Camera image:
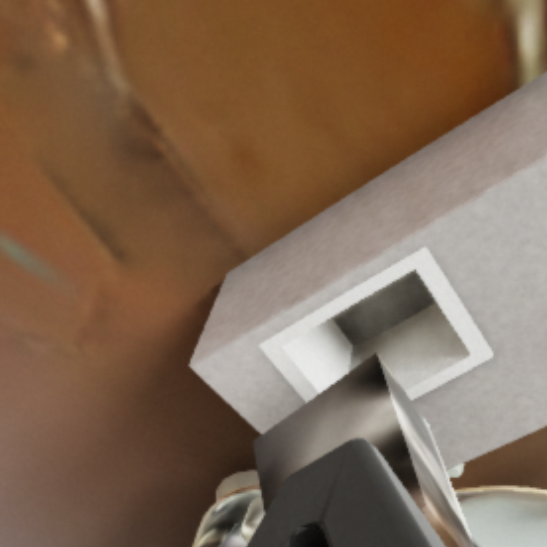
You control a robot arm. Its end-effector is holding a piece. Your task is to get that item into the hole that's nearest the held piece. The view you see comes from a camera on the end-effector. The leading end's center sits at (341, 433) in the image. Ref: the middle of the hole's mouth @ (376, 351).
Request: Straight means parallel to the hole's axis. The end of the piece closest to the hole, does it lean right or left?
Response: It leans left.

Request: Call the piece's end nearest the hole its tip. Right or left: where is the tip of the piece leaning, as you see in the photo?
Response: left

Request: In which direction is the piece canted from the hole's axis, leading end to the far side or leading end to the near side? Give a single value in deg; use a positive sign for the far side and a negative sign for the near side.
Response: +11

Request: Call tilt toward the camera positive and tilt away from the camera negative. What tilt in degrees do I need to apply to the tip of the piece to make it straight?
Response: +11°

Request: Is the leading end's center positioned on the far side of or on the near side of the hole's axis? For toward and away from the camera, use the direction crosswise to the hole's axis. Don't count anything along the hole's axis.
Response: far side

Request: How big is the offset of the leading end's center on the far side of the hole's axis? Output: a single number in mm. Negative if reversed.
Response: +5.4
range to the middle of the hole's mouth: 13.9 cm
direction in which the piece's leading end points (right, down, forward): [-0.11, -0.39, 0.91]
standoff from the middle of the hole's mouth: 16.6 mm
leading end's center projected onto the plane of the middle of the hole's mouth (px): (350, 370)
